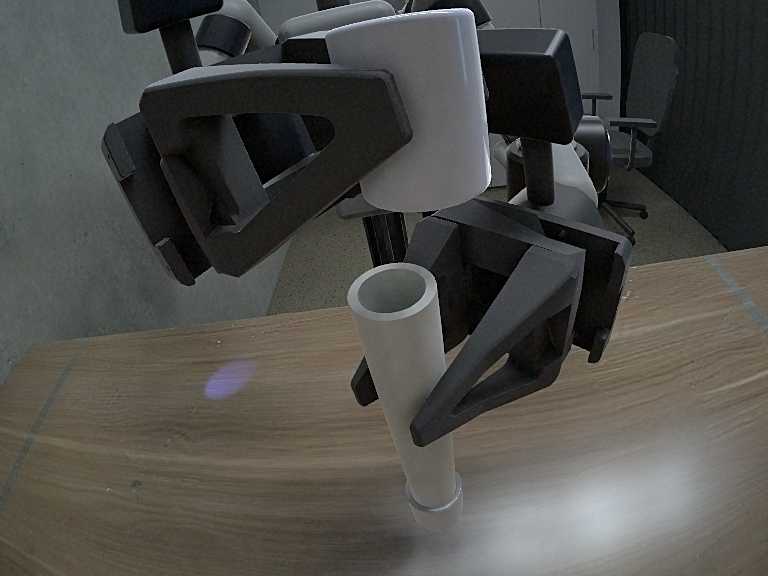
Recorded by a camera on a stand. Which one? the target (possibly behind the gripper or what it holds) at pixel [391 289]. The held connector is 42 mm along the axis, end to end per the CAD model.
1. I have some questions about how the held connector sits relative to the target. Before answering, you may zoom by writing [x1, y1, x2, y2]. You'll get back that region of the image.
[190, 0, 640, 450]
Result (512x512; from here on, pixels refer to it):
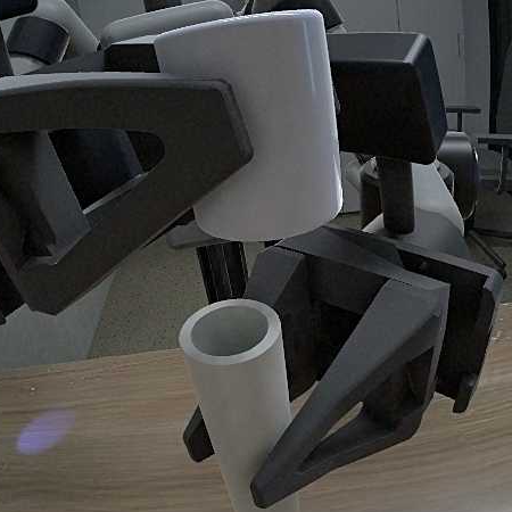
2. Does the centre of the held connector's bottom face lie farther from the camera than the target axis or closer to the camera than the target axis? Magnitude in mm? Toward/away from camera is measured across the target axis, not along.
5 mm farther
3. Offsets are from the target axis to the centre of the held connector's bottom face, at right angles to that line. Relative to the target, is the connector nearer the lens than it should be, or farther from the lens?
Farther
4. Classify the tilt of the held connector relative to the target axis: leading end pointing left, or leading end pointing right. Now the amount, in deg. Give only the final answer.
1 deg right
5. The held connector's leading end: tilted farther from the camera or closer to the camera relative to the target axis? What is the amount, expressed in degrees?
1 deg closer
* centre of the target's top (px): (229, 328)
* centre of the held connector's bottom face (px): (269, 208)
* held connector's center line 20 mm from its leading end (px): (255, 123)
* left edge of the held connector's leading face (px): (196, 221)
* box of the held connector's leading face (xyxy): [197, 182, 342, 243]
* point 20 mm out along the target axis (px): (214, 260)
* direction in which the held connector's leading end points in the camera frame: [0.19, 0.78, 0.60]
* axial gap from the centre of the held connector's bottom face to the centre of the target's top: 28 mm
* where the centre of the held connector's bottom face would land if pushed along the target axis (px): (281, 307)
